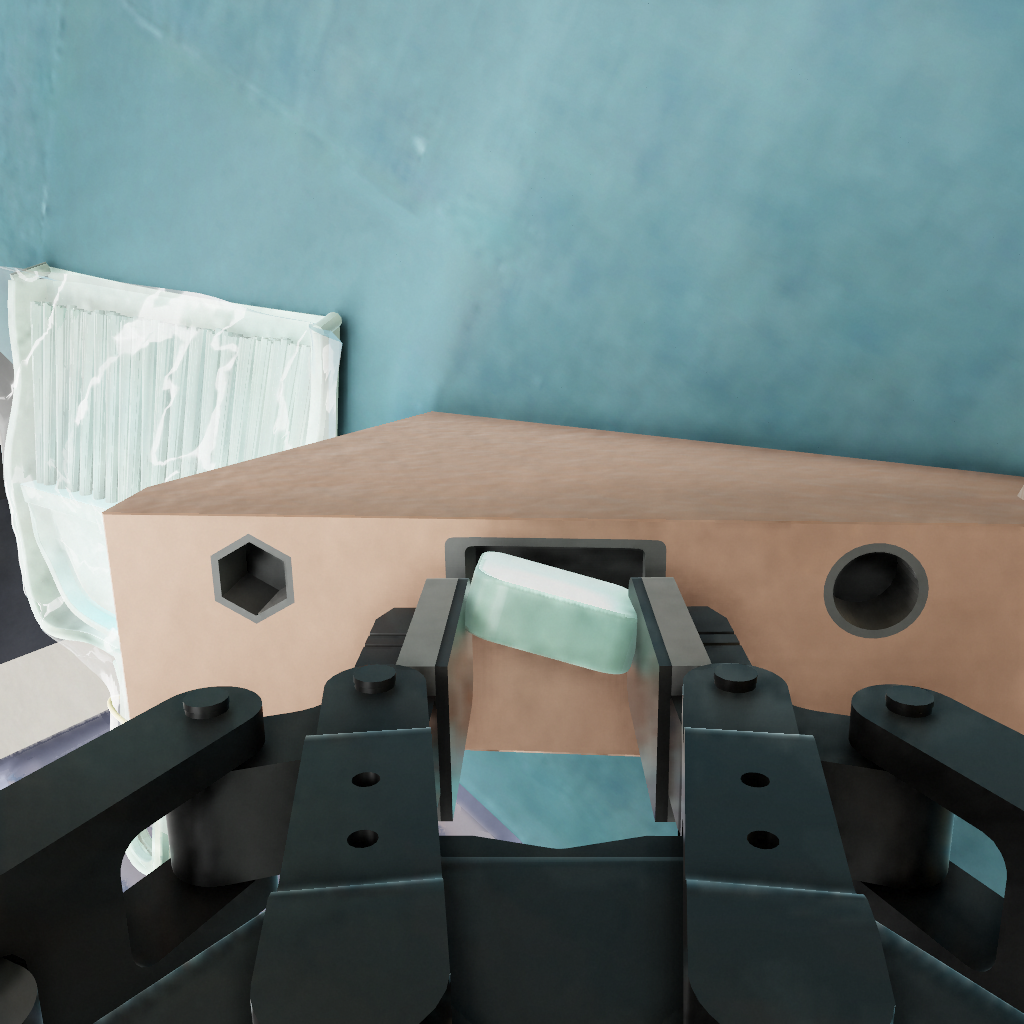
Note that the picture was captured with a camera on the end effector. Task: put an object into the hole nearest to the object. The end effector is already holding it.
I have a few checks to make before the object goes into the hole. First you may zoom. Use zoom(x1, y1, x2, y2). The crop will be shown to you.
zoom(260, 470, 630, 840)
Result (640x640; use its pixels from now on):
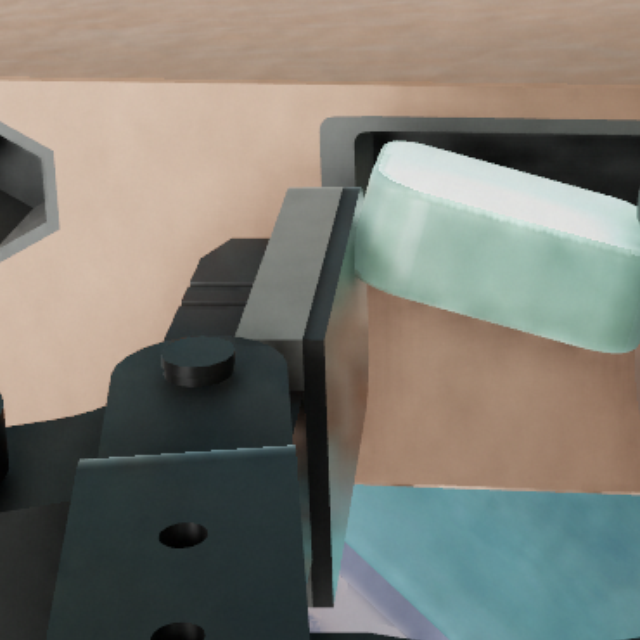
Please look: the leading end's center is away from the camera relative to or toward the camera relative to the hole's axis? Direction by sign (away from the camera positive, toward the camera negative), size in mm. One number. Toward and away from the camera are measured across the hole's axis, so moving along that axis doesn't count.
1
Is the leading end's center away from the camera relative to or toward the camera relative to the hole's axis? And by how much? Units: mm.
away, 1 mm
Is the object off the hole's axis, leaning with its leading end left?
yes
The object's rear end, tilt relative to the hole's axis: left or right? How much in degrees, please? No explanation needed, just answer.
right, 2 degrees
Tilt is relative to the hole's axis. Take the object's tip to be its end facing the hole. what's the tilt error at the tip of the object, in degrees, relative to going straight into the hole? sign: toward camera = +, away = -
-10°
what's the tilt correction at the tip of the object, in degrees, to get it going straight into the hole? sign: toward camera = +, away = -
+10°
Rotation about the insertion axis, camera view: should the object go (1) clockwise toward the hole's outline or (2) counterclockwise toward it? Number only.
2
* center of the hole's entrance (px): [509, 199]
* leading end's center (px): [506, 217]
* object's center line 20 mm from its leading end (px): [507, 263]
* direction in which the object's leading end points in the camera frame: [0.03, -0.11, 0.99]
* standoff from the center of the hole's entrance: 4 mm
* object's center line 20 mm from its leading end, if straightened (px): [492, 299]
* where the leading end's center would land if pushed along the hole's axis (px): [508, 204]
